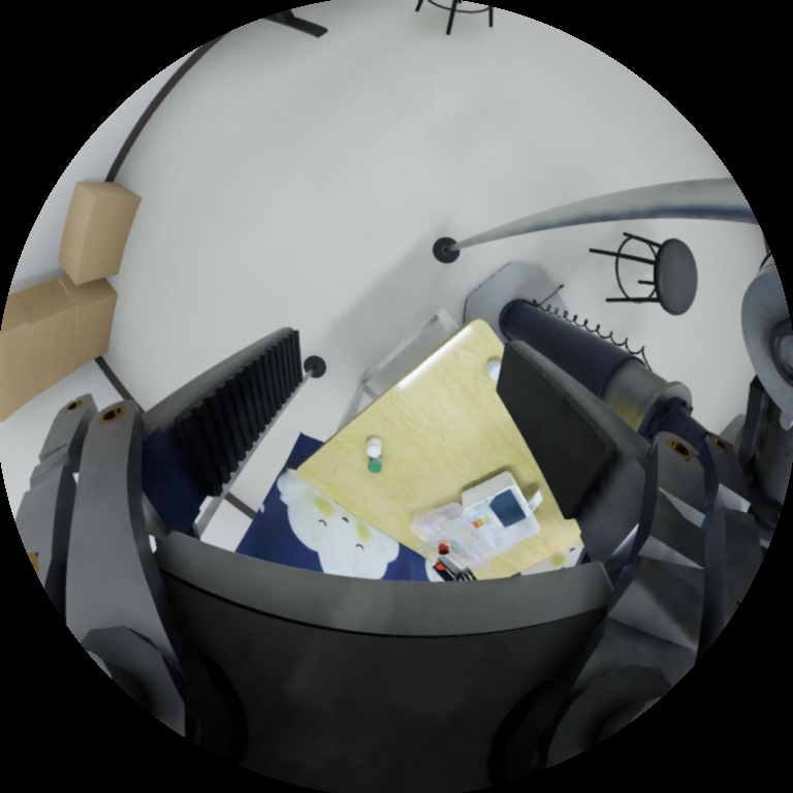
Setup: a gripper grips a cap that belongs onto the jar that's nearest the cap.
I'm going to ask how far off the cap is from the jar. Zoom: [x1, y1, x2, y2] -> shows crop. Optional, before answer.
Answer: [380, 520, 490, 630]
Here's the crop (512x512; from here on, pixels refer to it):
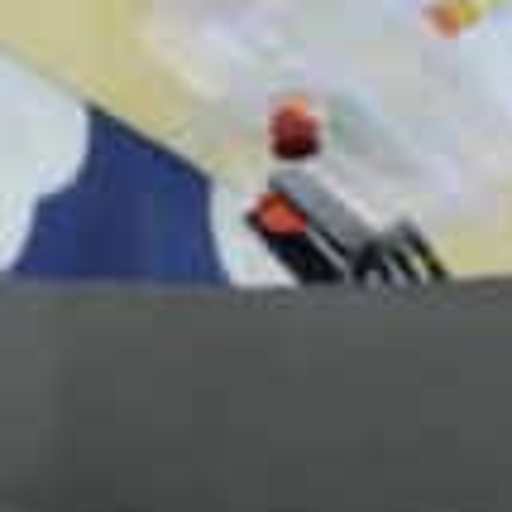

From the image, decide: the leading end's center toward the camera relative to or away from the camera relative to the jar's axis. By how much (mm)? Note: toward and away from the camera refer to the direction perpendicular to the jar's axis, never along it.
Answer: Hard to tell from this view: somewhere between 8 mm away and 31 mm away. A closer look or another angle would help.

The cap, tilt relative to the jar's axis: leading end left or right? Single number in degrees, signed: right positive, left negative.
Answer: -1
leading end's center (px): [287, 200]
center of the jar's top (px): [296, 148]
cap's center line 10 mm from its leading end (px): [289, 215]
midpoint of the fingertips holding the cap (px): [270, 191]
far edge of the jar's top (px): [296, 160]
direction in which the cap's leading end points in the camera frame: [0.03, -0.41, 0.91]
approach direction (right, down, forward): [0.04, -0.46, 0.89]
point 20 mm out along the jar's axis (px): [298, 179]

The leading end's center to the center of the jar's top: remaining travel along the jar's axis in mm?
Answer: Hard to tell from this far: about 0 to 59 mm. A closer look would settle it.
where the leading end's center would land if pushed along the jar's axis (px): [284, 161]
